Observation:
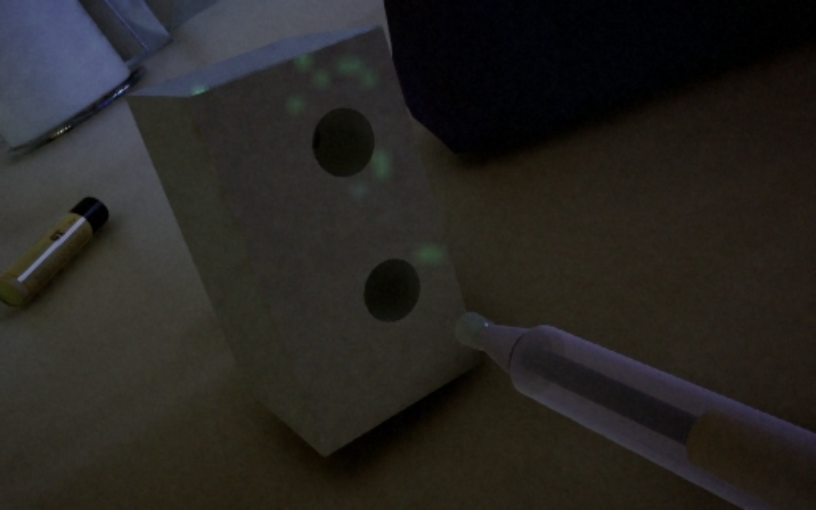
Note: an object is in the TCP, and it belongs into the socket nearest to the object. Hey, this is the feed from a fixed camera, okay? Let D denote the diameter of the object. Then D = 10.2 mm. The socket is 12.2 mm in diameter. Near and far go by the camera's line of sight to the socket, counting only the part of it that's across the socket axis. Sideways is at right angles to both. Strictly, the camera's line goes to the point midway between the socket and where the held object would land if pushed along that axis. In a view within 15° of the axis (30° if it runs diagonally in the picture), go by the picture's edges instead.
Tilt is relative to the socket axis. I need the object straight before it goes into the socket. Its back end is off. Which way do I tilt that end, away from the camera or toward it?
Toward the camera.

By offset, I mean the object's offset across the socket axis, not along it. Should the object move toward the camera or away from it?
away

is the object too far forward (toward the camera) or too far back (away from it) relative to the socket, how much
too far forward, 3.8 mm
